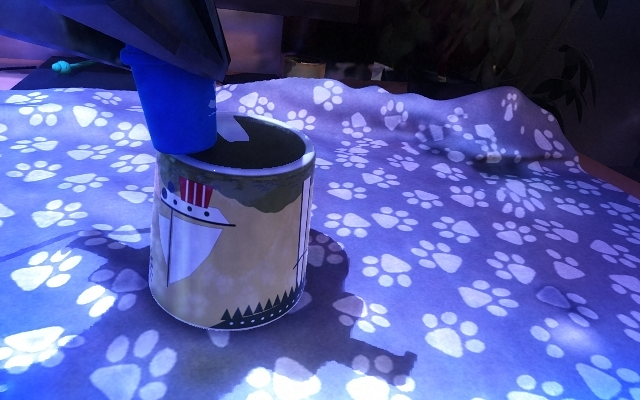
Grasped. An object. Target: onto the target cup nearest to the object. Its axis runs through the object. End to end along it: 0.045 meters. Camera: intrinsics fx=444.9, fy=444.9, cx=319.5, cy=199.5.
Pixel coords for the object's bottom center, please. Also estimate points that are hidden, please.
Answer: [186, 144]
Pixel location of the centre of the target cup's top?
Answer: [239, 139]
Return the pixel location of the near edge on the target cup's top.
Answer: [242, 174]
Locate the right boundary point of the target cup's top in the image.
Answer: [314, 143]
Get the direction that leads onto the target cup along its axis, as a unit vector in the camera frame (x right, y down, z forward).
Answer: [-0.13, 0.87, 0.47]
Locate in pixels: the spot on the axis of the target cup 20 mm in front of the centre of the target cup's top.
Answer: [240, 100]
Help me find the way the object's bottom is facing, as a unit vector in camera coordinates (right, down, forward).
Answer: [0.01, 0.89, 0.45]
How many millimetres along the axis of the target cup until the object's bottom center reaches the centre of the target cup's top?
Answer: 4.5 mm
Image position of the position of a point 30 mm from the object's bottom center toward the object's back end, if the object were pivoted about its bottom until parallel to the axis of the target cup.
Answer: [185, 75]
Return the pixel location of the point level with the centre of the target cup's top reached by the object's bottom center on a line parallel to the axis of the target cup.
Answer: [186, 154]
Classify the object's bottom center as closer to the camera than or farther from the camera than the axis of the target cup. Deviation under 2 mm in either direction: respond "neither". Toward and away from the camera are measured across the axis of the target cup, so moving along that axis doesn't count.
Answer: Closer
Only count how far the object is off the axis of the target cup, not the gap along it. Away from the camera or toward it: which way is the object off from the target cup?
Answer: toward
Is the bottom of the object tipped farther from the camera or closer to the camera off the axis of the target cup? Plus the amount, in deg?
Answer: Closer, 3 degrees
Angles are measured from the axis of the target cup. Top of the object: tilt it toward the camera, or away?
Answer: Toward
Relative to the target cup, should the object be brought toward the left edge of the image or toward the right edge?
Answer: It should be brought toward the right edge.
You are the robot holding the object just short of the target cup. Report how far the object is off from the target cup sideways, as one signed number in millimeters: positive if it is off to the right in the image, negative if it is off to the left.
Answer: -23.9 mm
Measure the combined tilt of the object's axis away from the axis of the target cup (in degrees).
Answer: 8 degrees
